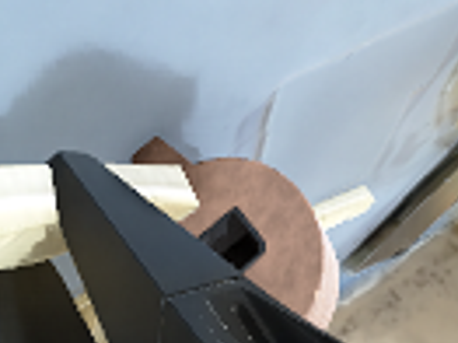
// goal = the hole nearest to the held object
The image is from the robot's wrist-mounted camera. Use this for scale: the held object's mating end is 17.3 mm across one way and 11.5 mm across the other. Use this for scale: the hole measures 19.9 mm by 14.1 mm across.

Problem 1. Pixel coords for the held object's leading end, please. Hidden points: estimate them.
(167, 201)
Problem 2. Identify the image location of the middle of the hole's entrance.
(222, 252)
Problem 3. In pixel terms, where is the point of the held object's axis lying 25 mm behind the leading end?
(116, 208)
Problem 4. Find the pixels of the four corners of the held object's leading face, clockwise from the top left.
(132, 197), (181, 164), (204, 206), (153, 238)
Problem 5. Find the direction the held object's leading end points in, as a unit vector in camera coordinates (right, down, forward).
[0.42, 0.13, 0.90]
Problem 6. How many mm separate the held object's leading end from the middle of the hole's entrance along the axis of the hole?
Unclear from this far: roughly 30 to 51 mm. A closer look would help.
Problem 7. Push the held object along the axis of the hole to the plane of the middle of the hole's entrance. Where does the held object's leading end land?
(206, 233)
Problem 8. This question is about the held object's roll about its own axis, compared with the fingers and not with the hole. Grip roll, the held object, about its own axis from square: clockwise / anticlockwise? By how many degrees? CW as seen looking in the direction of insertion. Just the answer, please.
7° clockwise
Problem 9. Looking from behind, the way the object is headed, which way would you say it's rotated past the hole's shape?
Clockwise.
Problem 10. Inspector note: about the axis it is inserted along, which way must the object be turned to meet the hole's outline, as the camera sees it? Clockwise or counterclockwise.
counterclockwise
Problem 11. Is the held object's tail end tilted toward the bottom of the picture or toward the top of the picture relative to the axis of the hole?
Down
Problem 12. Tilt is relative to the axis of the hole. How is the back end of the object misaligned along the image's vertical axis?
Tilted down
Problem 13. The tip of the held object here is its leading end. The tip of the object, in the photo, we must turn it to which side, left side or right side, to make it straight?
left
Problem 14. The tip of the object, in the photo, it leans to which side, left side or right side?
right
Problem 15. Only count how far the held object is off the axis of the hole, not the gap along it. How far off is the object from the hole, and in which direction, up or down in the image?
5.8 mm up
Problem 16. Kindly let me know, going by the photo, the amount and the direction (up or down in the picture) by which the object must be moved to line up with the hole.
Down, 5.8 mm
